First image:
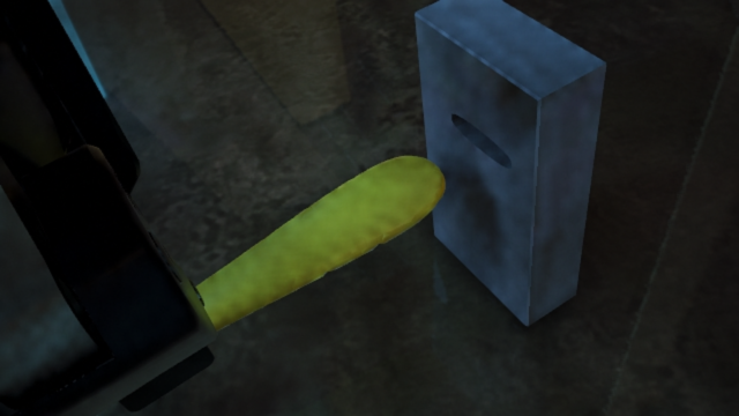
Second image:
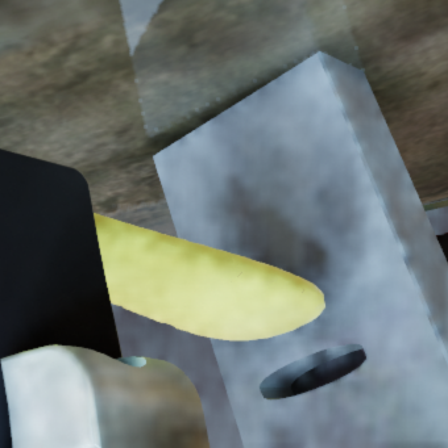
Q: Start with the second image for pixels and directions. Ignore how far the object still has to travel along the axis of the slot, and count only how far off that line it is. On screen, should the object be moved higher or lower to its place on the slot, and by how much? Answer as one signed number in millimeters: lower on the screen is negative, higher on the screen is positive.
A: -9 mm
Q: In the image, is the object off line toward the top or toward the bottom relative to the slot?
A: Toward the top
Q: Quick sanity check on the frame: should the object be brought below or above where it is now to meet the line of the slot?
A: Below
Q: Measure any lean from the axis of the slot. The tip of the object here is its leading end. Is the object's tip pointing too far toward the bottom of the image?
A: Yes
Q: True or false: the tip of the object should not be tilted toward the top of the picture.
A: False
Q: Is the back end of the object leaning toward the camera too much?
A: No
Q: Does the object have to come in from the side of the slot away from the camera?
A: No
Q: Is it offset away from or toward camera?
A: Toward
